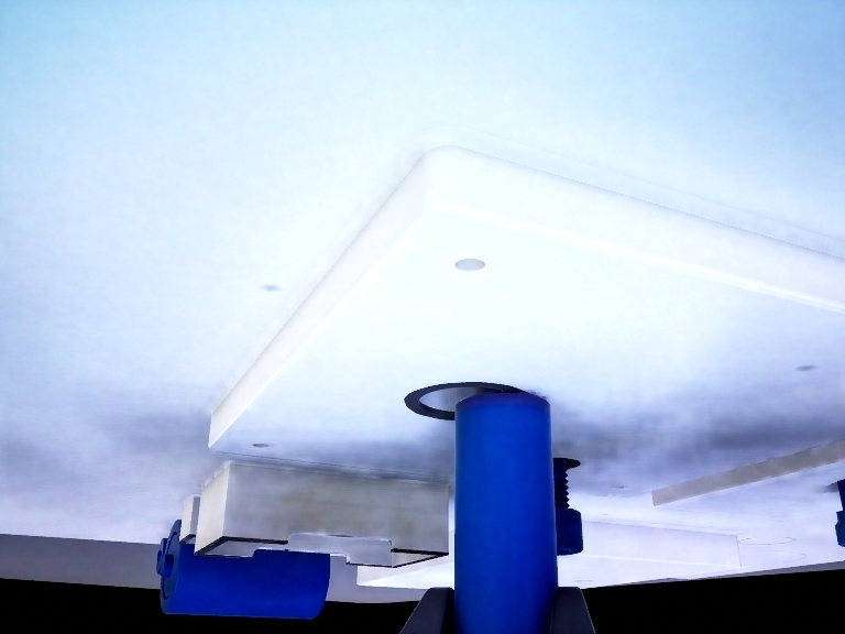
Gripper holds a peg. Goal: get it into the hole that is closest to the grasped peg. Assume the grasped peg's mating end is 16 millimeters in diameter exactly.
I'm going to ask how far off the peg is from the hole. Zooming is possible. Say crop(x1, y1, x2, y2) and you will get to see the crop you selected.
crop(380, 274, 740, 634)
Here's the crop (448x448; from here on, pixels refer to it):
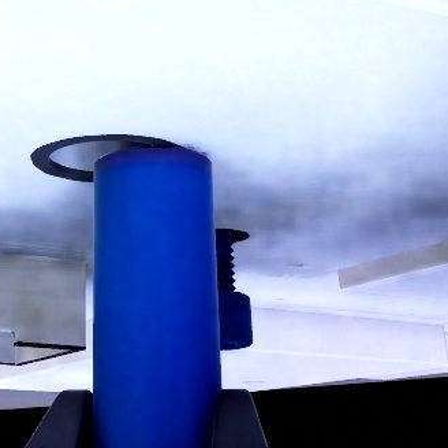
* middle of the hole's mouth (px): (110, 160)
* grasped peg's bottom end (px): (152, 162)
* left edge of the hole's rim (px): (47, 161)
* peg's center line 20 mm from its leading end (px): (156, 313)
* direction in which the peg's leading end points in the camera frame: [0.01, -0.92, 0.40]
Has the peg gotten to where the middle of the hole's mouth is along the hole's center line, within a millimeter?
yes
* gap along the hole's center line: 0.4 mm
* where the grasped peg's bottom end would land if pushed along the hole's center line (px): (152, 160)
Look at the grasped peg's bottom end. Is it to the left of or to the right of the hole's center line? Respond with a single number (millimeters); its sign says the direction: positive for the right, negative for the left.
5.7
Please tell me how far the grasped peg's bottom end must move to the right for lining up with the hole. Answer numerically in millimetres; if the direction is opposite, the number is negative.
-5.7
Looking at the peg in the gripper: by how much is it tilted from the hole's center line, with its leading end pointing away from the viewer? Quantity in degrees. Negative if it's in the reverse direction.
0.0
